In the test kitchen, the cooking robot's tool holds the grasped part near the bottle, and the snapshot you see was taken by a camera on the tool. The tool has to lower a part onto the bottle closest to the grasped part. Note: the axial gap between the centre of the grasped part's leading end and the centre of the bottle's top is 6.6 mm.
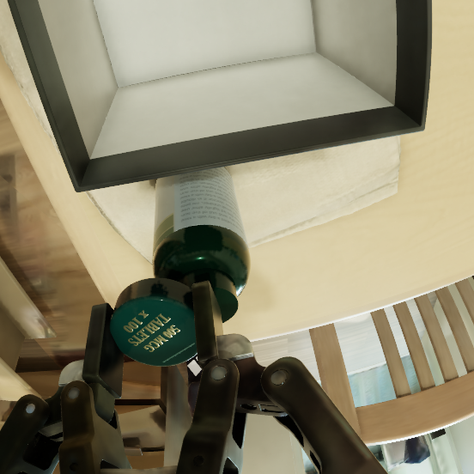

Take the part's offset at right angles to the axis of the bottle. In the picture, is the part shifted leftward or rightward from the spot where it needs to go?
It's shifted leftward.

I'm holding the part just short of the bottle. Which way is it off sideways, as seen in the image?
Left.

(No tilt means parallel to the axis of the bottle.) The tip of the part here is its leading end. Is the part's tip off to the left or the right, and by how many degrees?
The right, 5°

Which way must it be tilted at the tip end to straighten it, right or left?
left

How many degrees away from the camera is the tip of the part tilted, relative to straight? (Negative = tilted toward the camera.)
13°

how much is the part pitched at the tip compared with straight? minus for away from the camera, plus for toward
-13°

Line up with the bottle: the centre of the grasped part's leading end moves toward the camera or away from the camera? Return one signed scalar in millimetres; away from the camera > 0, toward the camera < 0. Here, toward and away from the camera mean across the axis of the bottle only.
6

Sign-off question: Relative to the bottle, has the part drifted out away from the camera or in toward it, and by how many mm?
In toward the camera, 6 mm
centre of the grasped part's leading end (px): (160, 314)
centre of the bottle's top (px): (205, 308)
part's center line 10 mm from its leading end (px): (157, 329)
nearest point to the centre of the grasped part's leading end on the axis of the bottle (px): (206, 320)
